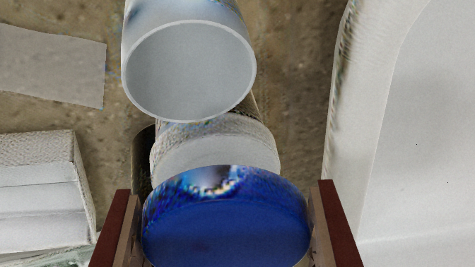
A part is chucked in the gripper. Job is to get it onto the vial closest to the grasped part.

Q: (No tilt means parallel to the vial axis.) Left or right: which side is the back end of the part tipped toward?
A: Left
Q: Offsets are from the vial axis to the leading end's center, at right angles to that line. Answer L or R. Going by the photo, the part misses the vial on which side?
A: R
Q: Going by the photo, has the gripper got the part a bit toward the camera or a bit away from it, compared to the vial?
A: A bit away from the camera, 15.5 mm.
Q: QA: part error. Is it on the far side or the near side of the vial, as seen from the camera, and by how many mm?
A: Far side, 15.5 mm
